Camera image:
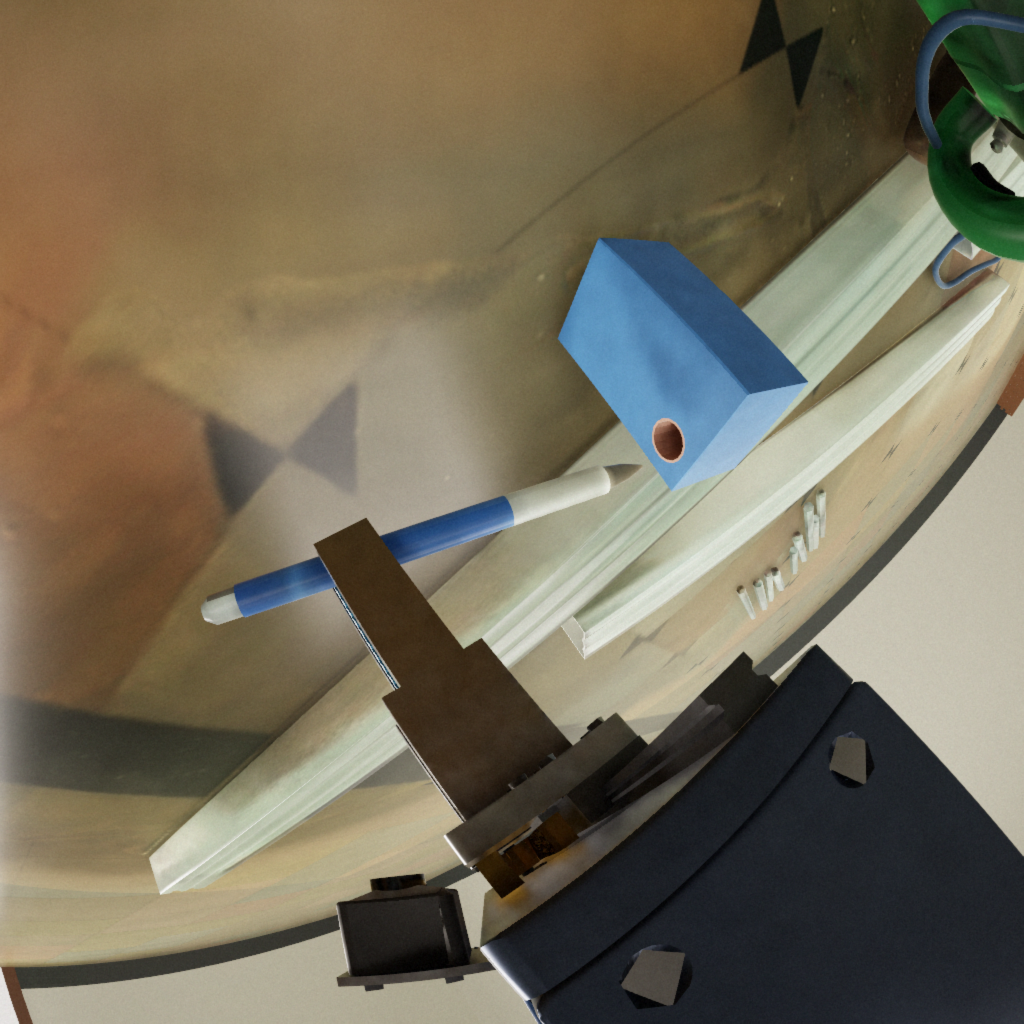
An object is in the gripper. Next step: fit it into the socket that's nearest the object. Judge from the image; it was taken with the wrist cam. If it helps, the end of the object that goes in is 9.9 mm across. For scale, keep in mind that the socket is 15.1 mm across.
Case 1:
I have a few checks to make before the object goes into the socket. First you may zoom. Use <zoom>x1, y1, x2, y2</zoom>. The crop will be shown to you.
<zoom>550, 340, 750, 540</zoom>
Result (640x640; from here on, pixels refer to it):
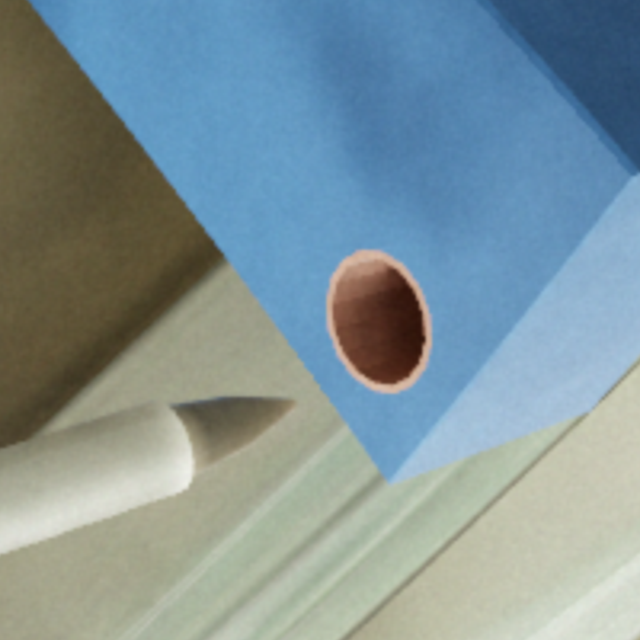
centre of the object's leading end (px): [294, 403]
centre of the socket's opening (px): [377, 321]
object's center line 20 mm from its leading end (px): [142, 454]
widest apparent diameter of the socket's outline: 130 px
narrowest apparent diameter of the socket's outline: 89 px
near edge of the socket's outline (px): [421, 308]
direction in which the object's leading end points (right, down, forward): [0.90, -0.30, 0.32]
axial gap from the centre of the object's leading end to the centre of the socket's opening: 19.6 mm
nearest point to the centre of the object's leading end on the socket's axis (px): [257, 355]
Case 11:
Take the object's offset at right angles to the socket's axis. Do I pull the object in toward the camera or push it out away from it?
Push it out away from the camera, 3.7 mm.
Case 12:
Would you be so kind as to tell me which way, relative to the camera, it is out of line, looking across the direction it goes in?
Toward the camera
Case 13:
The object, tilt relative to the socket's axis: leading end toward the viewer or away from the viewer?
toward
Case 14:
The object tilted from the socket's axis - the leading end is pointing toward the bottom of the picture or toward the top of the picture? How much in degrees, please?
1° up
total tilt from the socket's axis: 8°
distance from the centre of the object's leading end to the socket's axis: 7.2 mm
